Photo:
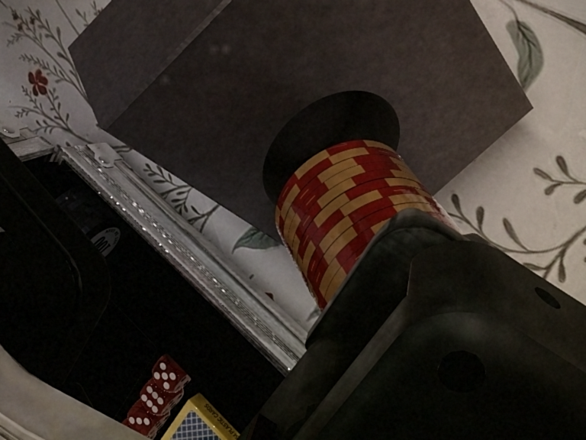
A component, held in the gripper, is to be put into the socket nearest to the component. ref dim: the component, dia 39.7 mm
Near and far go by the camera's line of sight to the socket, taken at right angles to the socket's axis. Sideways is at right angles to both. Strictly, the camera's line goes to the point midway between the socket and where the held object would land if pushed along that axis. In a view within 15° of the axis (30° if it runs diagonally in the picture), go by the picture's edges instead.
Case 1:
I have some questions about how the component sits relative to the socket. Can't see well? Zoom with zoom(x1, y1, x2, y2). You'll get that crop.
zoom(170, 30, 440, 300)
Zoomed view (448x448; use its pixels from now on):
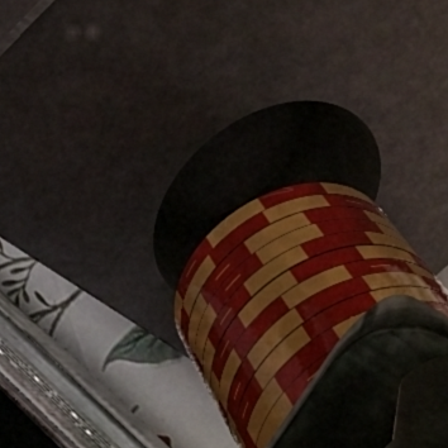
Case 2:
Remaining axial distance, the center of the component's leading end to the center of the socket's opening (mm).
17 mm
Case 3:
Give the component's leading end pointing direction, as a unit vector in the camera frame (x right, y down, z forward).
[-0.35, -0.62, 0.70]
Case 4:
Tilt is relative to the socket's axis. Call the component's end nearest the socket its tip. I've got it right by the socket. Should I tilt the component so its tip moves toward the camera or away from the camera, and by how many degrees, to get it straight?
Tip toward the camera, 3.8°
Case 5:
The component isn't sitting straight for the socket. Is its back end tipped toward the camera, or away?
Toward
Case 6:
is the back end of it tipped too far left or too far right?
left
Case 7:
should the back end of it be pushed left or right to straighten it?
right
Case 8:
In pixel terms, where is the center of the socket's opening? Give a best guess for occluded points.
(270, 211)
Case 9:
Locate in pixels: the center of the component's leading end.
(285, 282)
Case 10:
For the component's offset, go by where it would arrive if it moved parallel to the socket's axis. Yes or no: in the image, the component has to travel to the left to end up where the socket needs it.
No
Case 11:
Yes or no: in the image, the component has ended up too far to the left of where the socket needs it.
Yes
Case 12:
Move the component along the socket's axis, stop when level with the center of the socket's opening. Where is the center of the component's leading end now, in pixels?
(241, 222)
